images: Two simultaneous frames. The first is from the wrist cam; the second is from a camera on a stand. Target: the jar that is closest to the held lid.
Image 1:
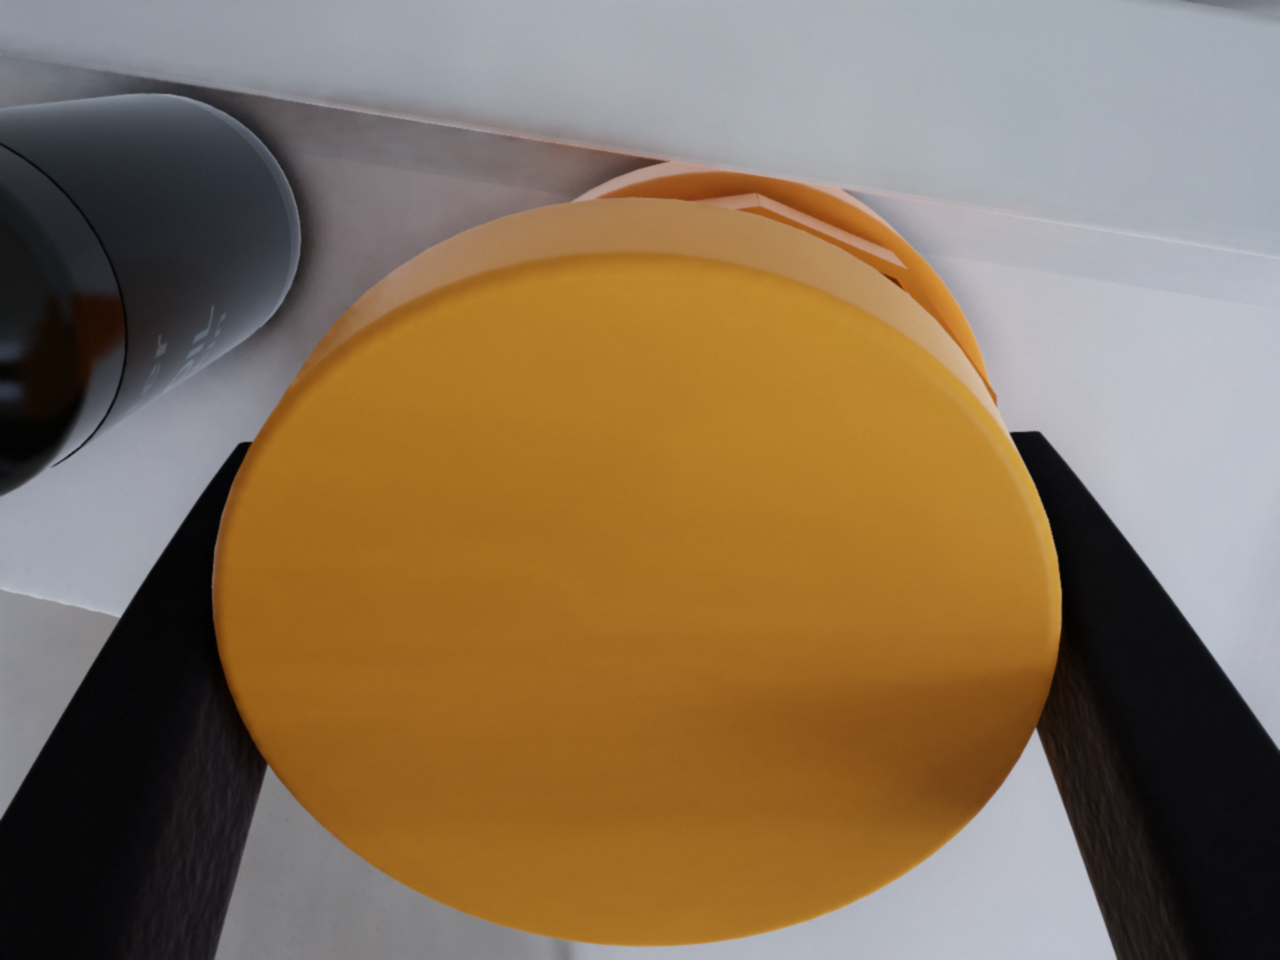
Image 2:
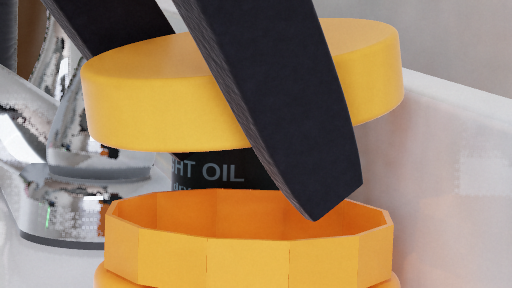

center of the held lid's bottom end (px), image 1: (638, 561)
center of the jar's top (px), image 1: (713, 499)
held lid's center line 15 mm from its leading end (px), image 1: (632, 655)
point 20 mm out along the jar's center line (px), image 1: (714, 569)
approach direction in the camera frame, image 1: [0.05, -0.33, 0.94]
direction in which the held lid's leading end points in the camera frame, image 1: [0.03, -0.49, 0.87]
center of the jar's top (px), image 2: (249, 212)
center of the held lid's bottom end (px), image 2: (246, 114)
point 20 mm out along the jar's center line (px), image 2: (253, 126)
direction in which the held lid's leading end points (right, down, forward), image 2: [0.12, 0.97, 0.22]
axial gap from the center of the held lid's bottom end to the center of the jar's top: 21.8 mm
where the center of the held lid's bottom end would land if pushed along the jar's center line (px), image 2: (243, 206)
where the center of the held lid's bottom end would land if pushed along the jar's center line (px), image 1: (648, 487)
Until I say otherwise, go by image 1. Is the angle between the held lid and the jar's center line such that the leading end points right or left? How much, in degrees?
left, 1°
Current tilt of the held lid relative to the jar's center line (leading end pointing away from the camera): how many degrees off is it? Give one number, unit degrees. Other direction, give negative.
-10
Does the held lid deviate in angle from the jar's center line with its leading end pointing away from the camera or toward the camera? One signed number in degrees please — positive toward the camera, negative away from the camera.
10
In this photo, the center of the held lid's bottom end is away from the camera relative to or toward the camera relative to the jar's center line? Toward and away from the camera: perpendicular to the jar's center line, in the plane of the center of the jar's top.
toward
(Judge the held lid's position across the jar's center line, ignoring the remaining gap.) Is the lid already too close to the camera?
Yes
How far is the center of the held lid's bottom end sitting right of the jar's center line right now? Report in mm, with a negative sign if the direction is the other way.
-7.5
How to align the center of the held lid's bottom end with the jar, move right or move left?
right
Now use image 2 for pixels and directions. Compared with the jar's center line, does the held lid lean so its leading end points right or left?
right
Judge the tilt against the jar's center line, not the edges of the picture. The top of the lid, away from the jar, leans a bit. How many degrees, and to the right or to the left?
9° to the left
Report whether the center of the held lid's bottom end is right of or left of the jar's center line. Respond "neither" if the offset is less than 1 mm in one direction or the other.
left
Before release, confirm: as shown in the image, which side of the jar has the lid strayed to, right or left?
Left
